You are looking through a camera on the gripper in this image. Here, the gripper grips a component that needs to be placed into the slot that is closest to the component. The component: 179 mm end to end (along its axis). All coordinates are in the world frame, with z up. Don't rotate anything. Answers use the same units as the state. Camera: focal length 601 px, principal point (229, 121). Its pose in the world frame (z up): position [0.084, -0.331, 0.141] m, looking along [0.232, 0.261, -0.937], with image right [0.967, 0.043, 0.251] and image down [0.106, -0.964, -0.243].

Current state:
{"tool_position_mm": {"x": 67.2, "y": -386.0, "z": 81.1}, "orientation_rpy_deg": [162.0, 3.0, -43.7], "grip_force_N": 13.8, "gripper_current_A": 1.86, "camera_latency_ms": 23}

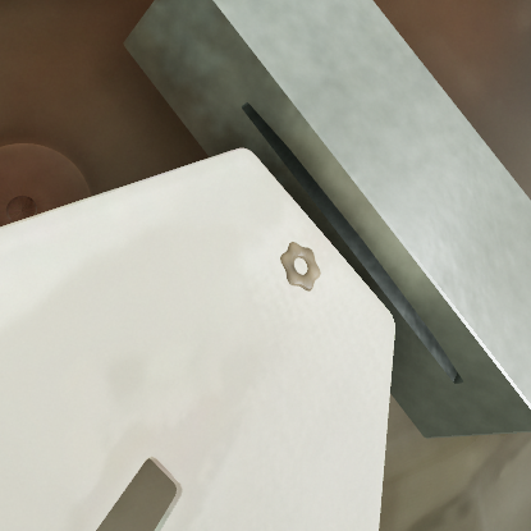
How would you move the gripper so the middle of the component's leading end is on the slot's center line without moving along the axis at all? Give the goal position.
{"x": 71.3, "y": -390.7, "z": 80.9}
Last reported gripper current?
1.86 A
